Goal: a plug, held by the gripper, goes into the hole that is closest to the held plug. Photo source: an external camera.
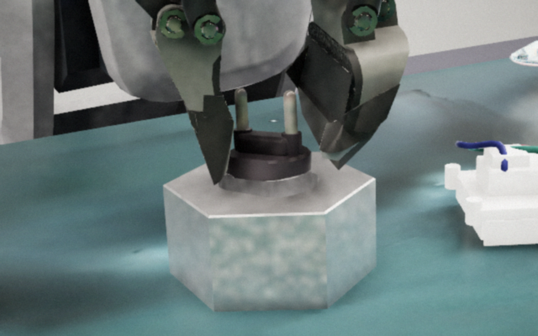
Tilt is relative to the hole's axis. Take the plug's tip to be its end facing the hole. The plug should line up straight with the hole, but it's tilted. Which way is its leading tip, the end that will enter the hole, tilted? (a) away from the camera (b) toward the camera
b
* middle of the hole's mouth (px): x=268, y=180
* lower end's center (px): x=268, y=171
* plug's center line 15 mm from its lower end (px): x=266, y=127
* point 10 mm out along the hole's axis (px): x=267, y=152
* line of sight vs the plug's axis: 76 deg
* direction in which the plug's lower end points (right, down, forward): [0.05, 0.97, 0.24]
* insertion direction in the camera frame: [0.04, 0.95, 0.32]
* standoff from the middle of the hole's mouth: 3 mm
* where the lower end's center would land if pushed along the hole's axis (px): x=269, y=180
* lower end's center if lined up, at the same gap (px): x=268, y=171
